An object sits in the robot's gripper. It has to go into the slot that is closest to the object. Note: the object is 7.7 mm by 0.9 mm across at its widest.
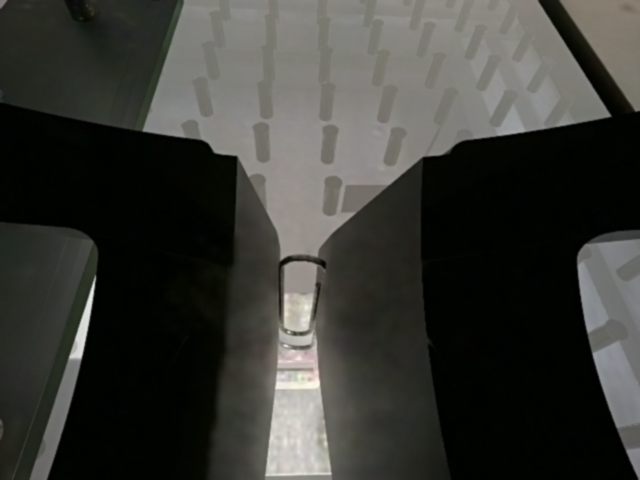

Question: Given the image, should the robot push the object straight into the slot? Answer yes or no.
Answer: No. Twist the object 6 degrees anticlockwise, as seen from its top. Then guide it straight in.

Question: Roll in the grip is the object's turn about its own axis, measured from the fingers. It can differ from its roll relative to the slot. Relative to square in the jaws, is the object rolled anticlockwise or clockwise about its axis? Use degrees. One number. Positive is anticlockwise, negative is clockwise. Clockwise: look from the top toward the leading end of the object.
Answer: -6
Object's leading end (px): (294, 348)
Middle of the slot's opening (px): (292, 365)
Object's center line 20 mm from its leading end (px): (298, 306)
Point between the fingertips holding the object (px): (294, 274)
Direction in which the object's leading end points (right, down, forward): [-0.08, 0.55, 0.83]
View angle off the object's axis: 18 degrees
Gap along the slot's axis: 1.03 cm
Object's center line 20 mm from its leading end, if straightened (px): (296, 306)
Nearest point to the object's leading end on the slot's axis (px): (292, 350)
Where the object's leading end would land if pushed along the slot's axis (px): (294, 363)
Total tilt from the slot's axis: 1 degree
